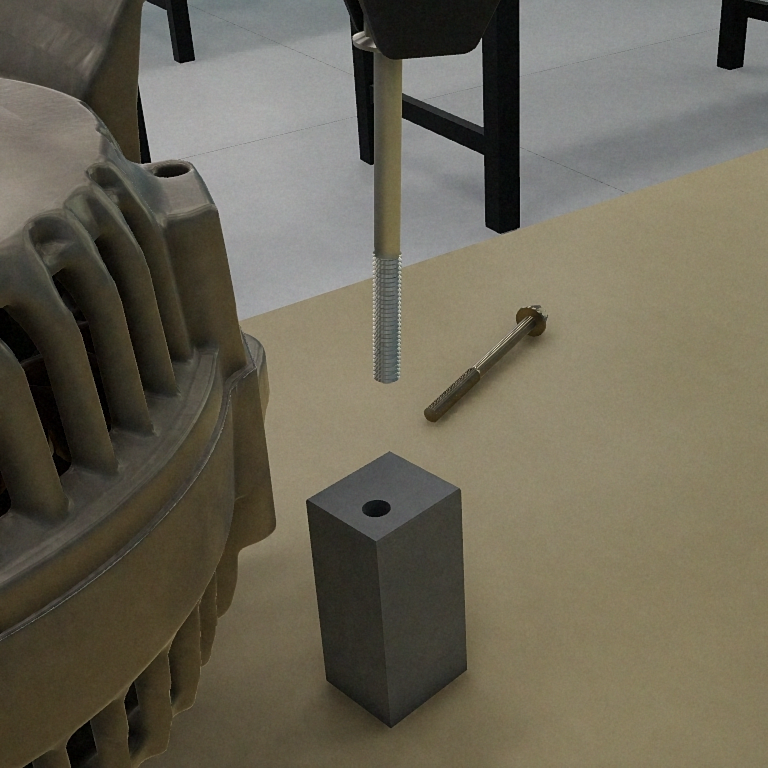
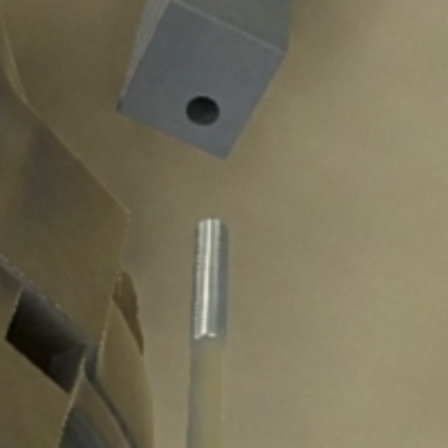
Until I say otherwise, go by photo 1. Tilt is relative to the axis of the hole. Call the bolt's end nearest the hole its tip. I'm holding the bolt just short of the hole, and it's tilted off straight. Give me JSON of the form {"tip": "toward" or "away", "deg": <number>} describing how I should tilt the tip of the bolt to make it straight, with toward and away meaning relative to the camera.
{"tip": "toward", "deg": 2}
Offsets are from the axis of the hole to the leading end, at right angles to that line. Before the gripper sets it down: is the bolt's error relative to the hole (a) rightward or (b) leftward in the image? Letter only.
a
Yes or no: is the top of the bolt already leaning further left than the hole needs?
no
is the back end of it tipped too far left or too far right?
right
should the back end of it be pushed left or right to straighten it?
left
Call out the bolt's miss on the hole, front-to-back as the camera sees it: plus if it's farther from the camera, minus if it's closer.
-2 mm
